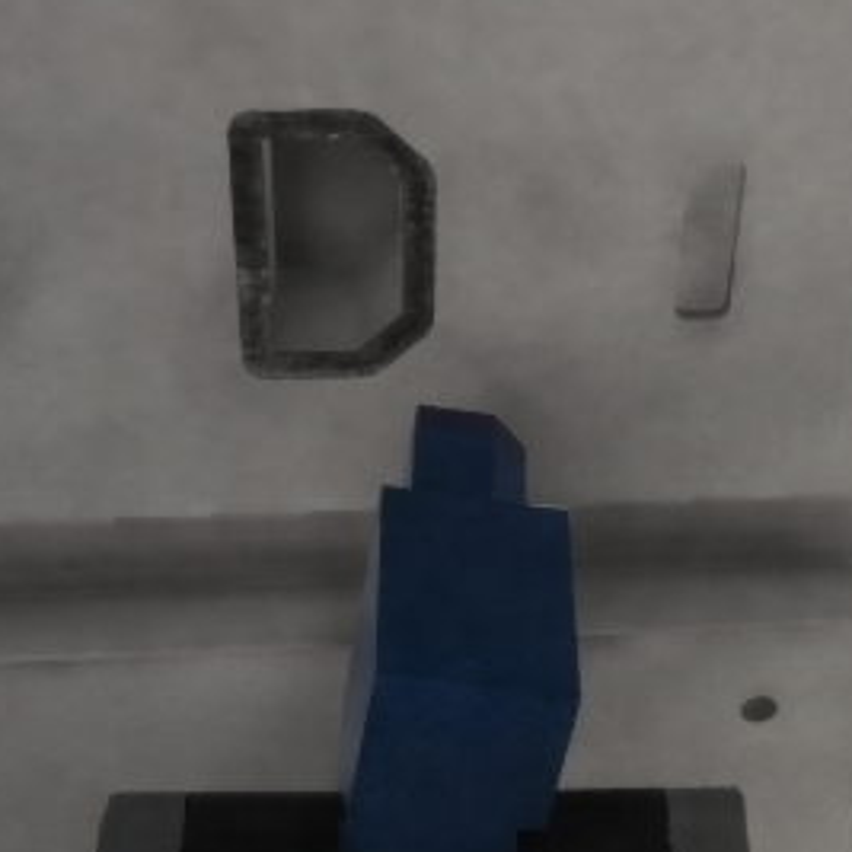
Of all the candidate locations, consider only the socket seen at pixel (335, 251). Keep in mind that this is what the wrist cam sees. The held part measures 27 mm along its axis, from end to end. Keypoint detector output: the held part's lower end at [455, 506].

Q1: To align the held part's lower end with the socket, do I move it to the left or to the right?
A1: left
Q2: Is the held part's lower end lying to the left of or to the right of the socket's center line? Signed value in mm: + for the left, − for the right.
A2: -8
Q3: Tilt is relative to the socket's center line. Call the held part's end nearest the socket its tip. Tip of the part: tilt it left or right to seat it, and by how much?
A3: Left by 5°
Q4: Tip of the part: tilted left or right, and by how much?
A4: Right by 5°
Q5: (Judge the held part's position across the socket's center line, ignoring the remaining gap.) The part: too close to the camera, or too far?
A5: Too far
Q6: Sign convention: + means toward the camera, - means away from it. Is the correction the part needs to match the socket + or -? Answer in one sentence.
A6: The correction is +.
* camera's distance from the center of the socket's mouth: 14.6 cm
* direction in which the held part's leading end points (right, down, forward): [-0.04, -0.59, 0.81]
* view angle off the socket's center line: 34°
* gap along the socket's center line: 13 mm
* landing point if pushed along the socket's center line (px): [446, 393]
